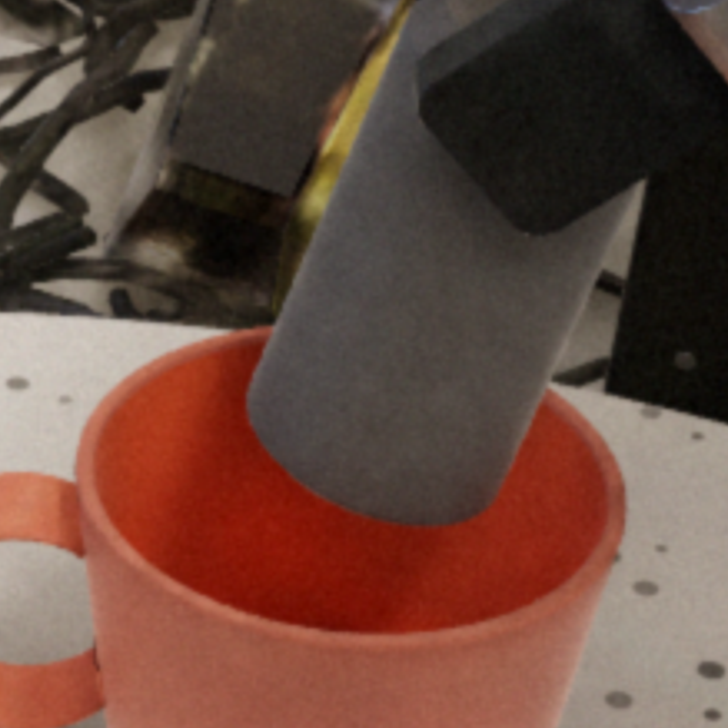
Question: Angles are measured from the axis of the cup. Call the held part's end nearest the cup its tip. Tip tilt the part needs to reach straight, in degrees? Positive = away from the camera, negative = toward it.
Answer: +2°

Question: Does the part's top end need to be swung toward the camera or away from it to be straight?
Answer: The top end needs to be swung toward the camera.

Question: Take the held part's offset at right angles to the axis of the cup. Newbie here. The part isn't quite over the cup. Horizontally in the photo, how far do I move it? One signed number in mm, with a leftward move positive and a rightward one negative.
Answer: +1 mm

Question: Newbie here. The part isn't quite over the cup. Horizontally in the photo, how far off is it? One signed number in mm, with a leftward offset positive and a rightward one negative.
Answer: -1 mm

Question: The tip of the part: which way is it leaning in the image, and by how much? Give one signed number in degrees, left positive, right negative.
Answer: 15°

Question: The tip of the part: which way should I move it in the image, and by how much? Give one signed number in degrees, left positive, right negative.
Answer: -15°

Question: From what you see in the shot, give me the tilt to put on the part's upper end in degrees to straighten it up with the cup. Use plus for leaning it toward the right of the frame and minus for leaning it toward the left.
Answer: -15°

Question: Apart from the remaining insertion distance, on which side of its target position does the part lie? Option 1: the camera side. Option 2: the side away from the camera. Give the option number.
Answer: 1
